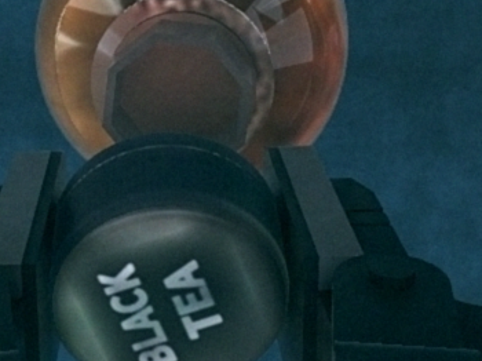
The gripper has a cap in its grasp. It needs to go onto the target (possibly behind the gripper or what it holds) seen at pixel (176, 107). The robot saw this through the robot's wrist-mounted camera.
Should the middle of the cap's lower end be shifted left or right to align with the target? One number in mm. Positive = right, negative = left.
-2.2
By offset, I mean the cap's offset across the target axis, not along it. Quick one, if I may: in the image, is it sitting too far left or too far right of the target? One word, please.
right
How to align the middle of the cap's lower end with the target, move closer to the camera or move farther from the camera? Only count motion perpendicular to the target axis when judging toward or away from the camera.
Closer
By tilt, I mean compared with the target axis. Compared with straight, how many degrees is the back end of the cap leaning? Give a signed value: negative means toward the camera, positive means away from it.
+13°
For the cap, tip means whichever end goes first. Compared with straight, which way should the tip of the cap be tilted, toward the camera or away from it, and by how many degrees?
Away from the camera, 13°
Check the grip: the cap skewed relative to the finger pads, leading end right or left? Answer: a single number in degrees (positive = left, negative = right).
0
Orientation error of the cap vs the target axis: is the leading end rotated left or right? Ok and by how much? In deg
7 deg left
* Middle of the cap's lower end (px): [166, 229]
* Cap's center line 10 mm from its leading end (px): [168, 275]
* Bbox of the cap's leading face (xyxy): [53, 130, 278, 320]
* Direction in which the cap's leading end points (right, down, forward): [-0.04, -0.40, 0.91]
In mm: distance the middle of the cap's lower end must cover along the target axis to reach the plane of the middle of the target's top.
Hard to tell from nearly end-on: probably 18 to 36 mm. A look from the side would settle it.
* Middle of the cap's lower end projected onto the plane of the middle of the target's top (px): [178, 164]
